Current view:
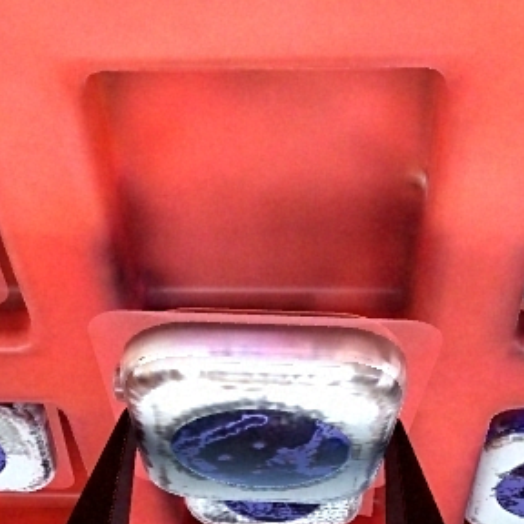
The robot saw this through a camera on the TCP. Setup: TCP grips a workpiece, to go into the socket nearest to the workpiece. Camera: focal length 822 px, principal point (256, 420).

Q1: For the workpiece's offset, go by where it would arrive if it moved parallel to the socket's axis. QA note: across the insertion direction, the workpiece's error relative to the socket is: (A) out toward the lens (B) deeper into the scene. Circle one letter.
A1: B
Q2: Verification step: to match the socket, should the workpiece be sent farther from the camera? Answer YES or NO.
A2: NO
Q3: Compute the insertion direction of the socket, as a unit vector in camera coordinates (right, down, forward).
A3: [0.04, -0.78, 0.63]
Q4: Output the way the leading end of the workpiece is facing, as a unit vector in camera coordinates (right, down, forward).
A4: [0.03, -0.88, 0.47]
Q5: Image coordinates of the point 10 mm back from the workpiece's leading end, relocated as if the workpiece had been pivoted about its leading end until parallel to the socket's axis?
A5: (260, 444)
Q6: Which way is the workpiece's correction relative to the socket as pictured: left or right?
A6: Left
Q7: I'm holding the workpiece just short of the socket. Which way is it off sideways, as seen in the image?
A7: Right.
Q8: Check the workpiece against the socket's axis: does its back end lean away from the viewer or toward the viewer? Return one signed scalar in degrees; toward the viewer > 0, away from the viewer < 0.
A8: -11
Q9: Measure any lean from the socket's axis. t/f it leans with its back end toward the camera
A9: false
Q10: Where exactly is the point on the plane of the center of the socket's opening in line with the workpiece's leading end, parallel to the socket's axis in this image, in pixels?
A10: (270, 258)
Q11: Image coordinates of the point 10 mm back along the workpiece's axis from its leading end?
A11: (261, 451)
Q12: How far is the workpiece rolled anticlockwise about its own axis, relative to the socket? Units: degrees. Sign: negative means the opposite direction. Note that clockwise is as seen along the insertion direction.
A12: -4
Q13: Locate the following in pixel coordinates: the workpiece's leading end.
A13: (263, 392)
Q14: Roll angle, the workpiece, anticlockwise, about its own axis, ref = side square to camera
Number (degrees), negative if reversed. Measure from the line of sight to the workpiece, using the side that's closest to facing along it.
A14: 0
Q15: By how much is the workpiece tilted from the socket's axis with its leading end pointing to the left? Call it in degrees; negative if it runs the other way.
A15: 1
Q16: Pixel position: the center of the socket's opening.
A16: (267, 230)
